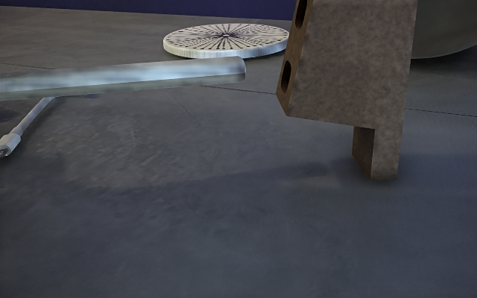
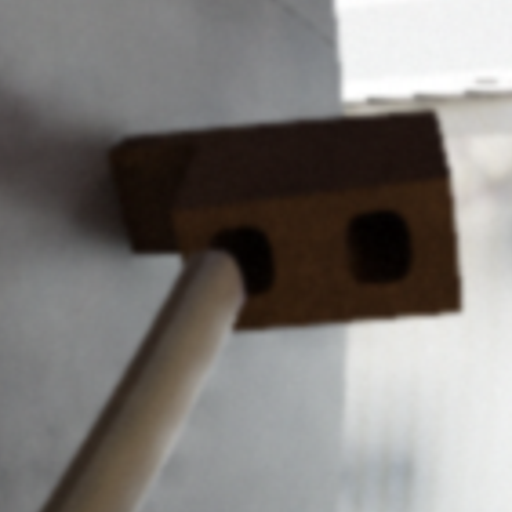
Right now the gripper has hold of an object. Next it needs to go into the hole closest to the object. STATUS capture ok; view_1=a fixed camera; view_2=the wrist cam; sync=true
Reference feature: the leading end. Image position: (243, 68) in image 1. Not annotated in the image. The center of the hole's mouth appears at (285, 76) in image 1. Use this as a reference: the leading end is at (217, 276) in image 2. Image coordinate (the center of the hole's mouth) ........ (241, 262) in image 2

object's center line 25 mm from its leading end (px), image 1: (177, 75)
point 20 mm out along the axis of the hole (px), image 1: (233, 68)
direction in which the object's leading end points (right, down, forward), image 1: [0.97, -0.13, 0.20]
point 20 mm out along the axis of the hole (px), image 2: (225, 320)
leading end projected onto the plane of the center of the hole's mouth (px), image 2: (230, 233)
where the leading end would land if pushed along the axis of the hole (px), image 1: (282, 74)
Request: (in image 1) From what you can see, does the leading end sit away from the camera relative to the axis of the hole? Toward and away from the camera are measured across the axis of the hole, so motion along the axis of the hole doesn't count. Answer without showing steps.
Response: yes
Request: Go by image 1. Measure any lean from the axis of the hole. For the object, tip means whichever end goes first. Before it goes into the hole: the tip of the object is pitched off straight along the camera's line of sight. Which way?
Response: Away from the lens
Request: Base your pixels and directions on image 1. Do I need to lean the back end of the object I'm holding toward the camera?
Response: No.
